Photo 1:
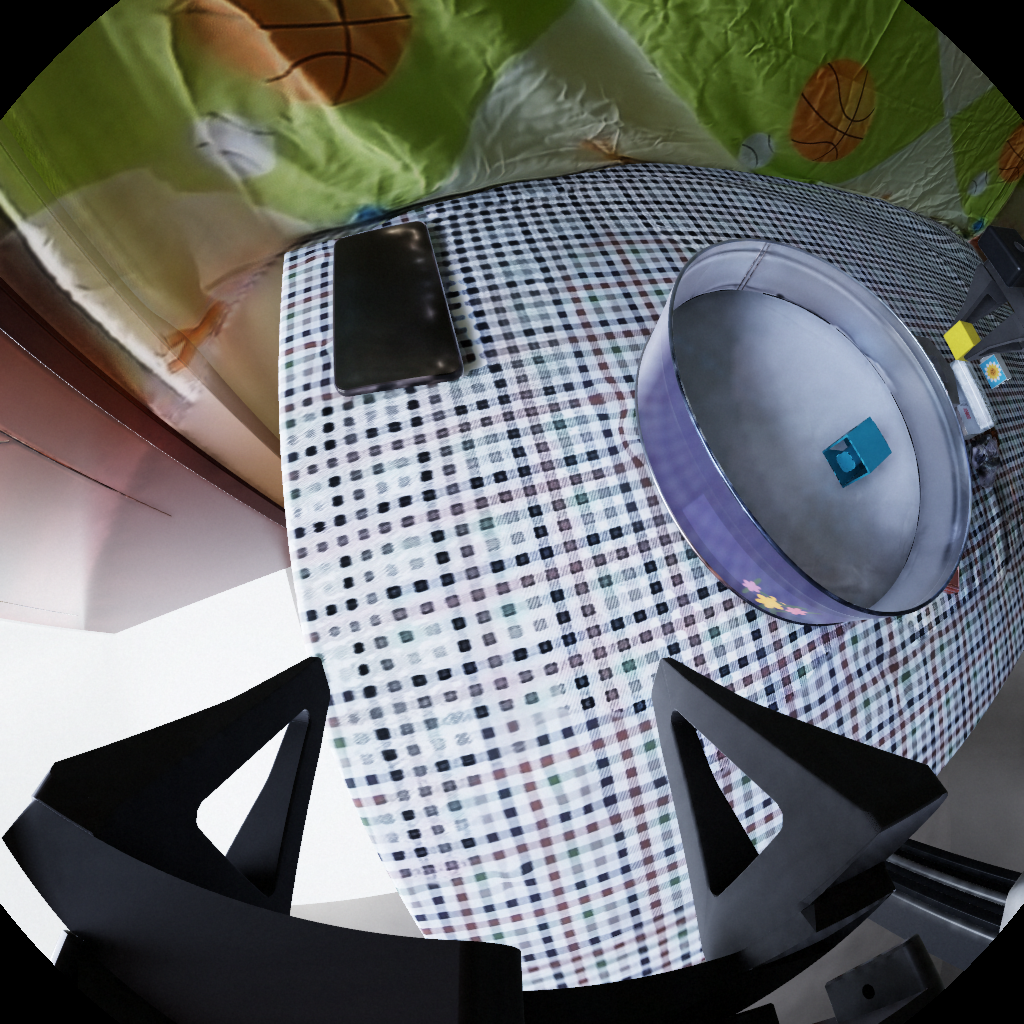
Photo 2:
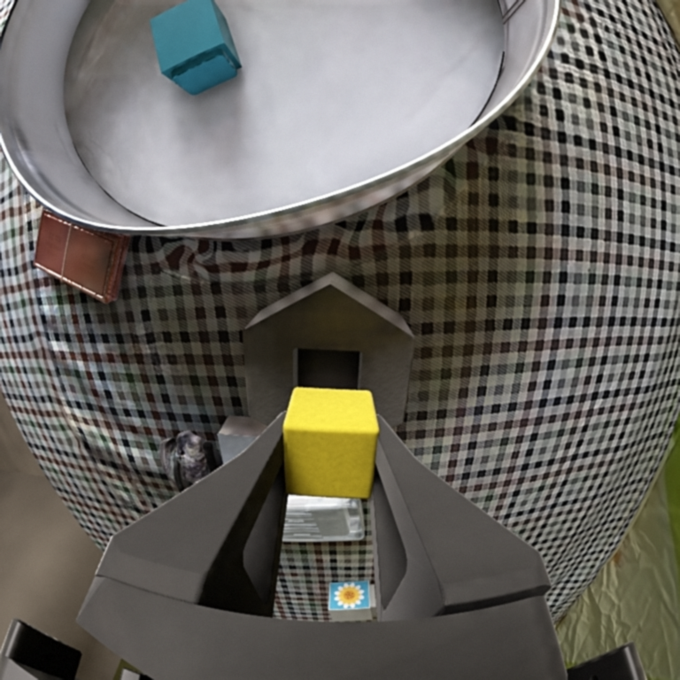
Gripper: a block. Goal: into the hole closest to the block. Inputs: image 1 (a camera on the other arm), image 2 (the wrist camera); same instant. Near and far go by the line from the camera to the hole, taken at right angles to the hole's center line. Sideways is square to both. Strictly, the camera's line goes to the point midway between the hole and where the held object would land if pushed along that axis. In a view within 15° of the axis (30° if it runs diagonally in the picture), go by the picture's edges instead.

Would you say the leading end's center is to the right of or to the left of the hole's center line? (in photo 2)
Right
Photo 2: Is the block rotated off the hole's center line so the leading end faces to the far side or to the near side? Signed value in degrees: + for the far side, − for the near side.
3
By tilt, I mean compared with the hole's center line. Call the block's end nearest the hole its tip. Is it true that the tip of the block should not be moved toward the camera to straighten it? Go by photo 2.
No
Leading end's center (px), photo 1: (955, 348)
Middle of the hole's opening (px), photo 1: (935, 368)
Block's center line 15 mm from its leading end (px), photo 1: (965, 340)
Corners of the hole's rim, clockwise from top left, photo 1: (922, 353), (935, 356), (948, 382), (935, 381)
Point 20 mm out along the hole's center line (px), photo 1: (948, 358)
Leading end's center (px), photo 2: (331, 421)
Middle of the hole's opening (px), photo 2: (326, 380)
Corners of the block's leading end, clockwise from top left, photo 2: (293, 385), (371, 389), (365, 452), (294, 449)
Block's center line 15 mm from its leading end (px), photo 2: (329, 444)
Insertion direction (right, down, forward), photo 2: [0.01, -0.33, 0.94]
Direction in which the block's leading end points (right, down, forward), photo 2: [0.01, -0.28, 0.96]
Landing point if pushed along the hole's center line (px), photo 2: (333, 381)
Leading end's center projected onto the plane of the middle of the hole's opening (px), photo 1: (934, 365)
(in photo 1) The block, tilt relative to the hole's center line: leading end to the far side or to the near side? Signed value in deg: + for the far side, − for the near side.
3
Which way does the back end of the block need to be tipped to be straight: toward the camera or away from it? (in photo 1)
The back end needs to be tipped away from the camera.
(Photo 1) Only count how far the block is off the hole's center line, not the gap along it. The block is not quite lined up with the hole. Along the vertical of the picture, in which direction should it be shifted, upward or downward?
Downward
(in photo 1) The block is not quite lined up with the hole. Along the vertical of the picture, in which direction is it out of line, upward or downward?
Upward
